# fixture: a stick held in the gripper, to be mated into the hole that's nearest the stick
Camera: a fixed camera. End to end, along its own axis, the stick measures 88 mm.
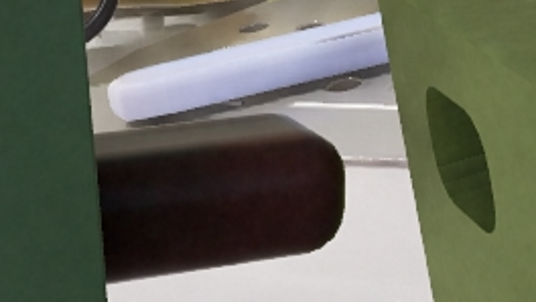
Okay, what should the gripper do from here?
Tilt the stick's back end 8° toward the bottom of the picture and 12° further from the camera, pivoting on its leading end. Shift the stick 2 mm toward the bottom of the picture and 1 mm nearer to the camera. Then slide it straight in.
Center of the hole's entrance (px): [459, 159]
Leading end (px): [326, 176]
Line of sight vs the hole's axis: 73°
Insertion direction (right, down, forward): [0.93, -0.30, 0.20]
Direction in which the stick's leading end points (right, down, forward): [0.91, -0.14, 0.40]
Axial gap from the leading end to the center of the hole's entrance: 12 mm
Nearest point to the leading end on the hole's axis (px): [334, 198]
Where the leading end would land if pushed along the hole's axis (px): [450, 138]
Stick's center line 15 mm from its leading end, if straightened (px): [159, 227]
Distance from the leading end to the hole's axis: 2 mm
